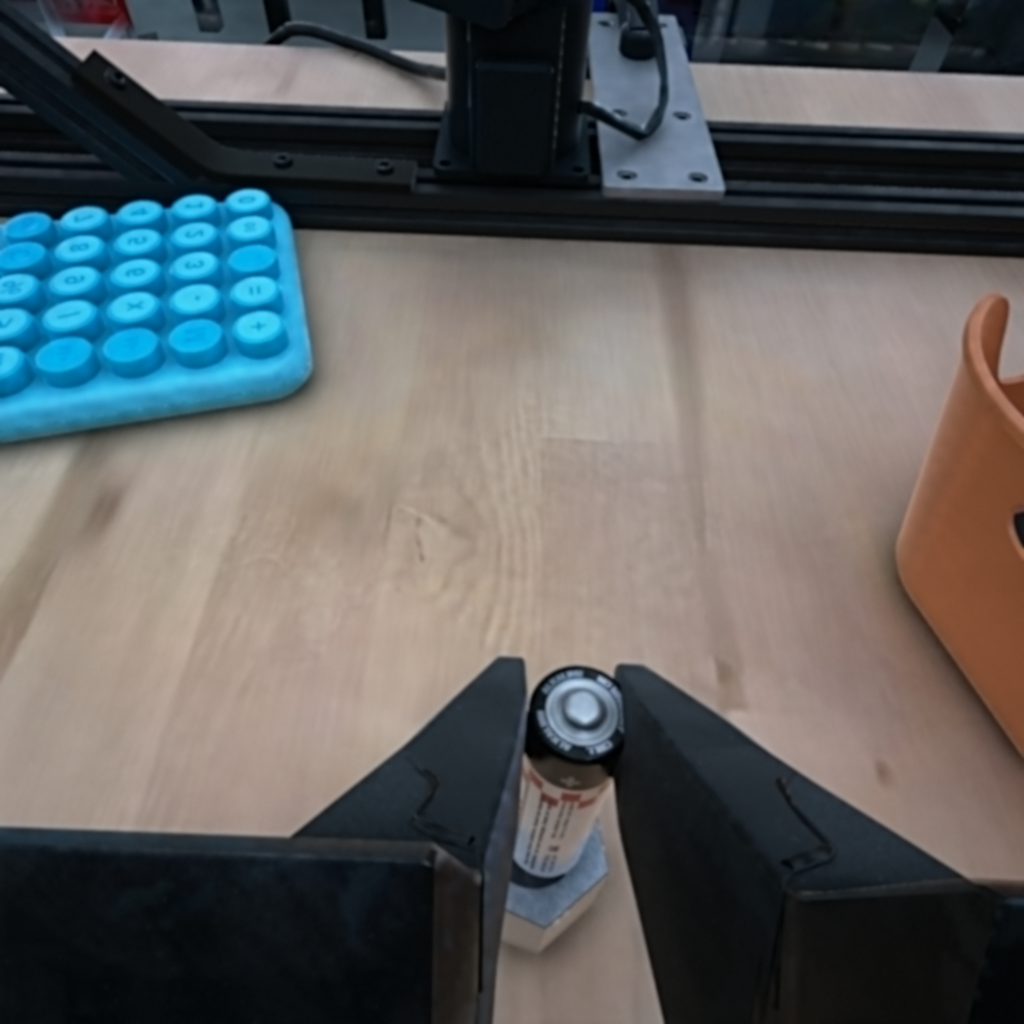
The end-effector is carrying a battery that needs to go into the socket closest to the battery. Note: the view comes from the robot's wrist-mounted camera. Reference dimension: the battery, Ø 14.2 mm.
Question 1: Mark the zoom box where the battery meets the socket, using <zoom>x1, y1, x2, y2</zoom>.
<zoom>370, 620, 670, 920</zoom>
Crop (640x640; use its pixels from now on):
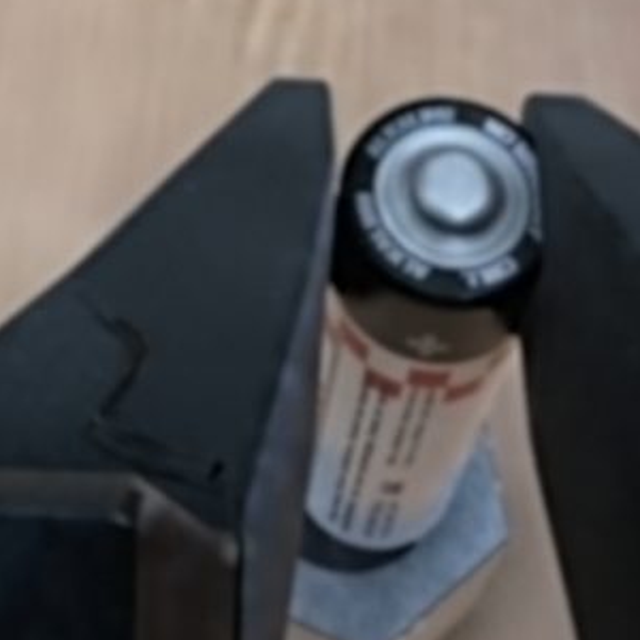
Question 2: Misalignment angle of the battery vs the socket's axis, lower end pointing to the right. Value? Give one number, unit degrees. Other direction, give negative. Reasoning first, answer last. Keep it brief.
Lower end at (373, 461)
50 mm back along its center line: (454, 185)
If it were straight, that would be at (424, 242)
The difference has a component of 34.1 px to the right
At about 16.42 px/mm, that's 34.1 / 16.42 = 2.1 mm
Its top leans asin(2.1 / 50) = 2° that way, so its lower end points to the left
Answer: -2
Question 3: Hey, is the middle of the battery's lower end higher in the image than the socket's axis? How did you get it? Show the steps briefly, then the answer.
Lower end at (373, 461), socket at (348, 467)
Gap along the axis ≈ 5.0 mm
Pushed straight in, it lands at (370, 476)
Its miss has a component of 8.3 px toward the bottom of the picture
Scale that way ≈ 12.13 px/mm
Offset = 8.3 / 12.13 = 0.7 mm
Answer: No
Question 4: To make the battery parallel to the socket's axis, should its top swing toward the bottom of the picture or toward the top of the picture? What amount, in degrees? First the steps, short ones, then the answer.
Lower end at (373, 461)
50 mm back along its center line: (454, 185)
If it were straight, that would be at (424, 242)
The difference has a component of 58.6 px toward the top of the picture
At about 15.89 px/mm, that's 58.6 / 15.89 = 3.7 mm
Its top leans asin(3.7 / 50) = 4° that way, so its lower end points toward the bottom of the picture
Answer: Down, 4°
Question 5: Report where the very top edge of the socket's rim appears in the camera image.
(346, 369)
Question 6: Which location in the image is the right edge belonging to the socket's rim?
(444, 468)
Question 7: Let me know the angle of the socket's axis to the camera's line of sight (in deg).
14°
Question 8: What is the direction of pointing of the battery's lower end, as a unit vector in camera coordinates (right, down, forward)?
[-0.07, 0.66, 0.74]
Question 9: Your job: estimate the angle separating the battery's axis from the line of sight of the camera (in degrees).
19°
